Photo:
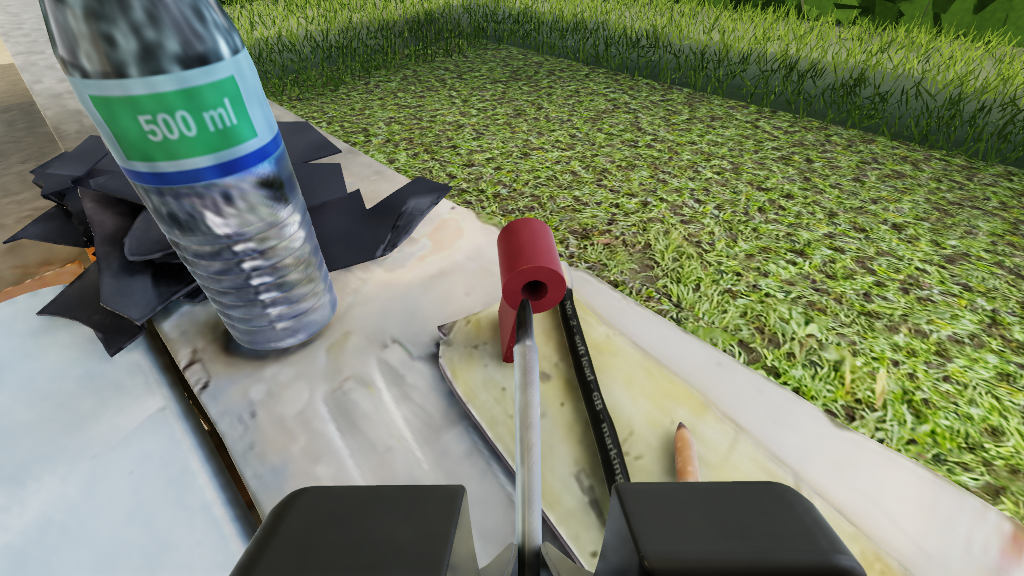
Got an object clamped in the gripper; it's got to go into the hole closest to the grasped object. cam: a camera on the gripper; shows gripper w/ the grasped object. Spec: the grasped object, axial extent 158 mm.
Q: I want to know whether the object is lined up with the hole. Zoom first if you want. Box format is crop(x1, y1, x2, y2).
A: crop(480, 260, 600, 380)
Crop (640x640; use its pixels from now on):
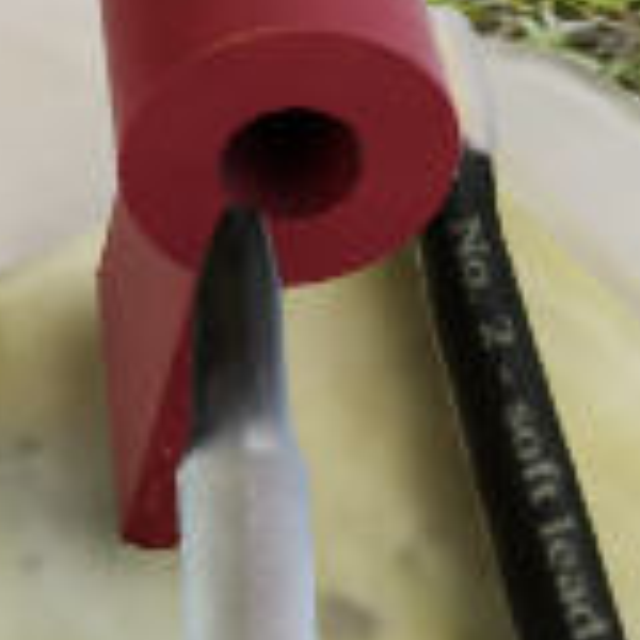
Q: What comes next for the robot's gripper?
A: Swing the object's back end 7.6° right and 15.1° closer to the camera, pivoting on its leading end. Shift the object 4.7 mm right. Then slide it straight in.
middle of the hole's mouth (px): [290, 165]
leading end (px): [241, 212]
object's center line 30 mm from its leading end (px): [243, 557]
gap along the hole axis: 5.1 mm
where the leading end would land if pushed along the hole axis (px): [234, 171]
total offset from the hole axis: 4.7 mm
